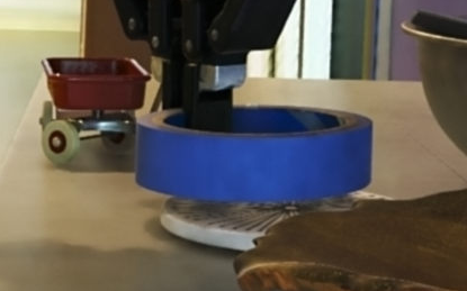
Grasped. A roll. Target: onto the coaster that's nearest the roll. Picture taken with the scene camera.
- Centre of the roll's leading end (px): (254, 179)
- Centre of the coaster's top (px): (291, 208)
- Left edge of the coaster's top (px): (160, 203)
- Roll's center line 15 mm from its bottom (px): (254, 142)
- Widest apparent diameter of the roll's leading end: 236 px
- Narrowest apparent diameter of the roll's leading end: 43 px
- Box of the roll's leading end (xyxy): [135, 159, 370, 202]
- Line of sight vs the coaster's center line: 79°
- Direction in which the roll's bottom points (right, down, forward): [-0.01, 1.00, 0.08]
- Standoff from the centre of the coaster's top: 9.8 mm
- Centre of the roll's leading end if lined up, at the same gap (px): (292, 184)
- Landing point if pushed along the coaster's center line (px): (253, 203)

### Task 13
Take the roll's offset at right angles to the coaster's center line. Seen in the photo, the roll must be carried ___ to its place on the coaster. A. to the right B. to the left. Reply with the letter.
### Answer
A

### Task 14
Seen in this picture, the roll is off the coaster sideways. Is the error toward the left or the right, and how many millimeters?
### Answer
Toward the left, 15.6 mm

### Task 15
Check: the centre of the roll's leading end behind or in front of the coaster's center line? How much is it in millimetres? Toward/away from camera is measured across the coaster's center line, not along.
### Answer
Can't tell exactly from this view: somewhere between 4.0 mm behind and 14.0 mm behind. A closer look or another angle would help.

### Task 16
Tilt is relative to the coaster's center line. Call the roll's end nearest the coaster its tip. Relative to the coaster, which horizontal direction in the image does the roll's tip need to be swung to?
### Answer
Left

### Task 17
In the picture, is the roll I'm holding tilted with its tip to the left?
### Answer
No
